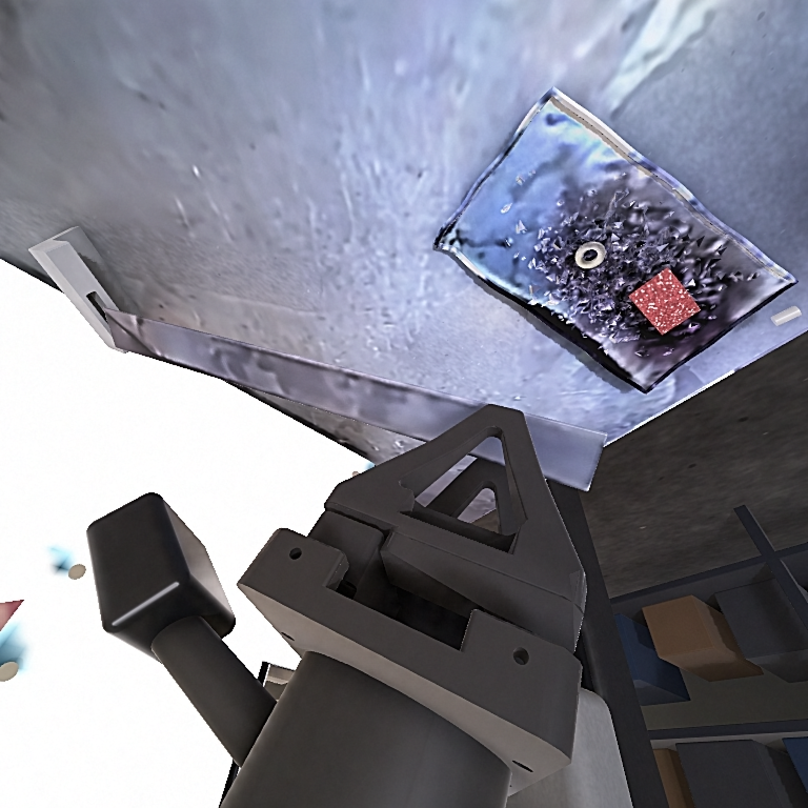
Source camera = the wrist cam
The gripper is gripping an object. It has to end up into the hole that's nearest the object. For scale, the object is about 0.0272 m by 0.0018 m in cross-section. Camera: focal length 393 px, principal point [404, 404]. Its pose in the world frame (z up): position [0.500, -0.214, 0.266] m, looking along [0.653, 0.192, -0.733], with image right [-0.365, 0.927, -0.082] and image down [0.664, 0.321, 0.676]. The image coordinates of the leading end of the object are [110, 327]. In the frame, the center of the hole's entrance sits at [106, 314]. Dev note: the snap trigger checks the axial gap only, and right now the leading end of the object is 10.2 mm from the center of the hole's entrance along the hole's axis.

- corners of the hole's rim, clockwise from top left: [85, 295], [95, 290], [126, 332], [117, 336]
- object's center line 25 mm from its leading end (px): [134, 334]
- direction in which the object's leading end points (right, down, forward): [-0.90, -0.24, 0.37]
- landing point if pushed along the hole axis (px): [103, 325]
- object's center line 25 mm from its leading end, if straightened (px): [128, 333]
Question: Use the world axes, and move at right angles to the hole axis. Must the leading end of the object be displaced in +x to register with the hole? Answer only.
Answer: no
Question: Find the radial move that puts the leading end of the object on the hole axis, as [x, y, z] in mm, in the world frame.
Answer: [-5.9, -0.5, -5.1]
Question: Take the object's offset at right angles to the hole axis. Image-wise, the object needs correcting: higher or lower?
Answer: Higher
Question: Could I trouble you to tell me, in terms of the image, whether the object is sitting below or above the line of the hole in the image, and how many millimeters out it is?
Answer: Below, 8 mm
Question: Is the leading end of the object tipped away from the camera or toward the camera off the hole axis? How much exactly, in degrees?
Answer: 9 degrees toward
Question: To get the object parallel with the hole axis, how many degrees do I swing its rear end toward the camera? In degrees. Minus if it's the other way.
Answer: 9
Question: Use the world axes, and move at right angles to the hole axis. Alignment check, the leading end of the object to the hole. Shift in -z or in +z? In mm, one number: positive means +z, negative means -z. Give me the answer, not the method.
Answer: -5
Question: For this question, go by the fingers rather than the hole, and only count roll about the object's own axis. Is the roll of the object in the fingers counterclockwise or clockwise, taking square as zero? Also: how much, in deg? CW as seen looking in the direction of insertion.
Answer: 17 degrees clockwise
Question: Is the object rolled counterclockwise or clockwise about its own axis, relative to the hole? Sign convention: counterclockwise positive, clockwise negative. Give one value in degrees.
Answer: -19
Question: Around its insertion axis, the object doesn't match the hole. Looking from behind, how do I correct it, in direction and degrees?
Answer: Counter-clockwise by 19°
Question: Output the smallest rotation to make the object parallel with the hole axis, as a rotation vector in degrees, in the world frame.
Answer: [7, 1, 5]
